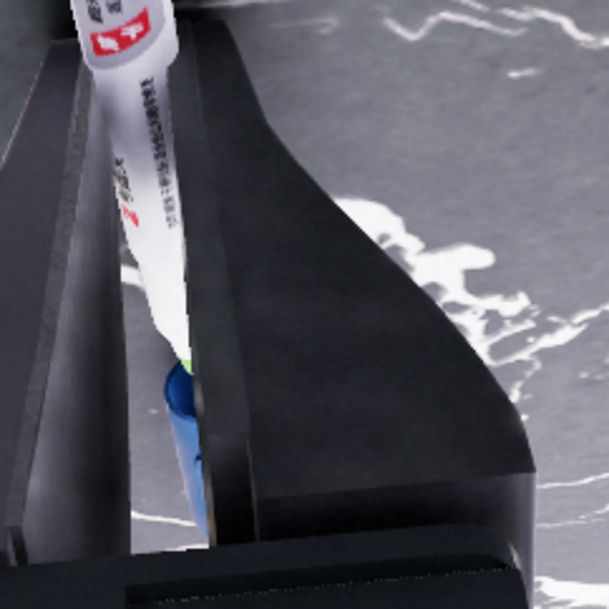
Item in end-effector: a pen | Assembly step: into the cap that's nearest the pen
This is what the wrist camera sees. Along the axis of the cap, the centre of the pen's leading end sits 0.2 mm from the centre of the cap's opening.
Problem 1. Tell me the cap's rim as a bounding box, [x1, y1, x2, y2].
[168, 357, 235, 417]
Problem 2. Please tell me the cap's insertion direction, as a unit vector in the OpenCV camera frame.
[0.09, 0.62, 0.78]
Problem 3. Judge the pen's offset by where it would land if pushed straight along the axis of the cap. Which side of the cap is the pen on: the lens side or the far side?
the far side
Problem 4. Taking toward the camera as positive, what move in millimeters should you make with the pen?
3 mm
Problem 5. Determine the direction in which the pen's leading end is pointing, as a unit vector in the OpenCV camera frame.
[0.08, 0.61, 0.79]
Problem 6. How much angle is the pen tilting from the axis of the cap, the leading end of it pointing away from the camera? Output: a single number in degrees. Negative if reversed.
2
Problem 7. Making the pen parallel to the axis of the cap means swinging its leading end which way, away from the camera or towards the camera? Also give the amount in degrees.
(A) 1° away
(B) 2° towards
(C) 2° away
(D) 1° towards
B
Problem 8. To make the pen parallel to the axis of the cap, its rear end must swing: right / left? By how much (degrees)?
Left, 1°
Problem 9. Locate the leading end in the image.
(194, 371)
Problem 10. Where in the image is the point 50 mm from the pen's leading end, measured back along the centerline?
(156, 181)
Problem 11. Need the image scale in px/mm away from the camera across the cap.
6.5
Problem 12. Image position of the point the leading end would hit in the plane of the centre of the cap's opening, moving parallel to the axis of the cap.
(194, 372)
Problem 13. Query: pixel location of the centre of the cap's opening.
(202, 387)
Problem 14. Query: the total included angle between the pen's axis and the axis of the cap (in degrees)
2°
